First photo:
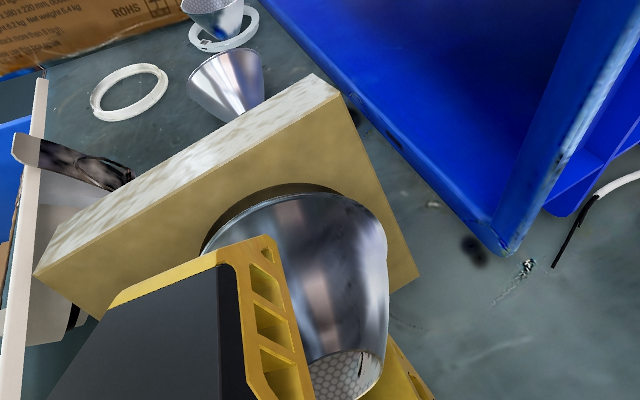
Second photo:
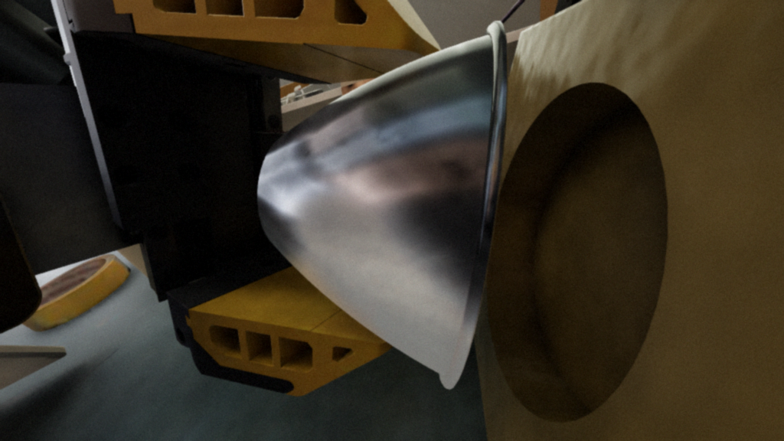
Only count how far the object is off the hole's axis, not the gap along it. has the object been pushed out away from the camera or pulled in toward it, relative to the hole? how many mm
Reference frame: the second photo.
pulled in toward the camera, 6.2 mm

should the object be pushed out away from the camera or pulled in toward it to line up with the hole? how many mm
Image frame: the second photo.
pushed out away from the camera, 6.2 mm

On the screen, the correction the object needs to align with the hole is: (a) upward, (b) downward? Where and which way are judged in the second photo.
(b) downward

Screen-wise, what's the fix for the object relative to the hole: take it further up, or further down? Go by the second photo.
Take it further down on the screen.

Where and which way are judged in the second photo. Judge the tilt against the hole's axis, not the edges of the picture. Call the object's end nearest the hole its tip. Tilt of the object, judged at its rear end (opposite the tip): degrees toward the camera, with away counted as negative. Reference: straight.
-4°
